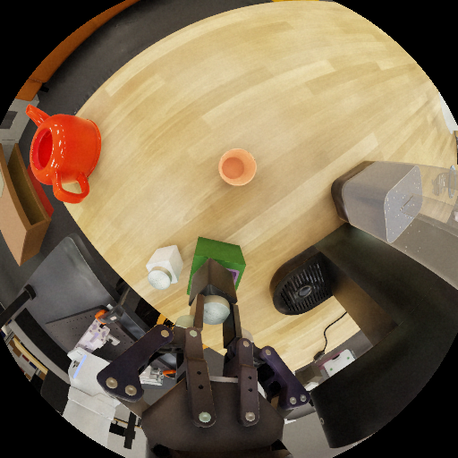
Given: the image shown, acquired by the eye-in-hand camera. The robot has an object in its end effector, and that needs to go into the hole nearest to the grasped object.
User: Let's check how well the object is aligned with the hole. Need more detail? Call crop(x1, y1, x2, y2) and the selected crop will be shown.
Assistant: crop(150, 210, 270, 330)
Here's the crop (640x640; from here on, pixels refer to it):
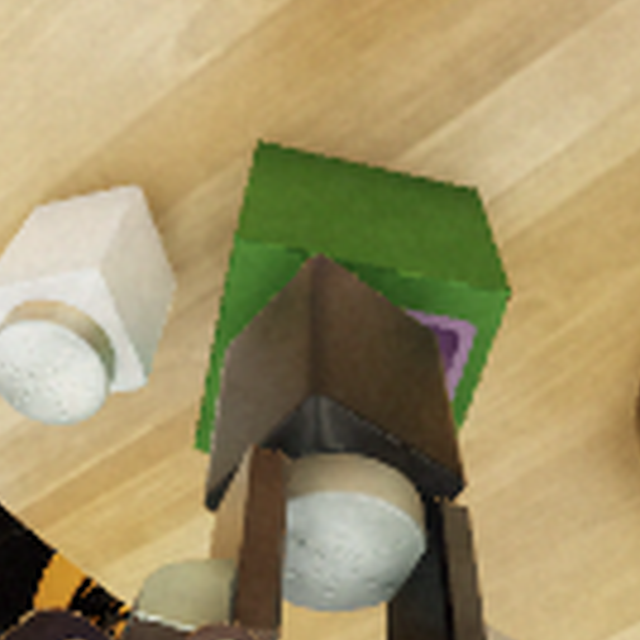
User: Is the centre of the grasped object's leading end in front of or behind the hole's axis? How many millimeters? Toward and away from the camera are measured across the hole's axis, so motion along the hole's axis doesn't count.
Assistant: 15 mm in front
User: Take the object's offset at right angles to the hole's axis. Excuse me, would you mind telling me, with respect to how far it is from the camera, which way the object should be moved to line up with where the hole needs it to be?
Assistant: Farther from the camera
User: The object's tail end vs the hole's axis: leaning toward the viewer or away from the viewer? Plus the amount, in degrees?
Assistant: 0 degrees
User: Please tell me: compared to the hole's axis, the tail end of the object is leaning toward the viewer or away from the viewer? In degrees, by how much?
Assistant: 0 degrees
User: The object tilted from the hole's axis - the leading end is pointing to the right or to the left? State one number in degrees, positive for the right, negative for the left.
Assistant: -1
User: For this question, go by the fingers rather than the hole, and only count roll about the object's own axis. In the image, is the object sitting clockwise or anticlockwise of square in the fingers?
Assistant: clockwise
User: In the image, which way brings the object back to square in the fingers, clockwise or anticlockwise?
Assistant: anticlockwise
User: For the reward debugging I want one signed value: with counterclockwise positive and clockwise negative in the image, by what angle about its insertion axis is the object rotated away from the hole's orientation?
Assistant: -26°
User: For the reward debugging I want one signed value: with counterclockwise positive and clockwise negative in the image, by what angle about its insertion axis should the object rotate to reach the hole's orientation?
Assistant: 26°
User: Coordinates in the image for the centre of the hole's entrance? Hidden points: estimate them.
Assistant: (357, 384)
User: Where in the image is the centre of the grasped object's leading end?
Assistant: (330, 343)
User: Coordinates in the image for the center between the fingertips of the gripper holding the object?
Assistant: (339, 513)
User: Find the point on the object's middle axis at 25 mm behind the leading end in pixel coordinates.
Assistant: (332, 412)
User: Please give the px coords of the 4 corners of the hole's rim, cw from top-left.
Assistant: (290, 297), (463, 331), (418, 459), (258, 431)
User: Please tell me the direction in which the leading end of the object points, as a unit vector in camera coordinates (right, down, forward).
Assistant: [-0.09, -0.33, 0.94]
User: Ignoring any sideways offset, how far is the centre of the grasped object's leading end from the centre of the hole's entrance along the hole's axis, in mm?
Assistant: 5 mm
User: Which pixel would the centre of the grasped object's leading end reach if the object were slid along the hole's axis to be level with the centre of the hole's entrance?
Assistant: (330, 331)
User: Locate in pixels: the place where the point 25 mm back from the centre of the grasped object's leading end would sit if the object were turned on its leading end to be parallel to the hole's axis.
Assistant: (329, 411)
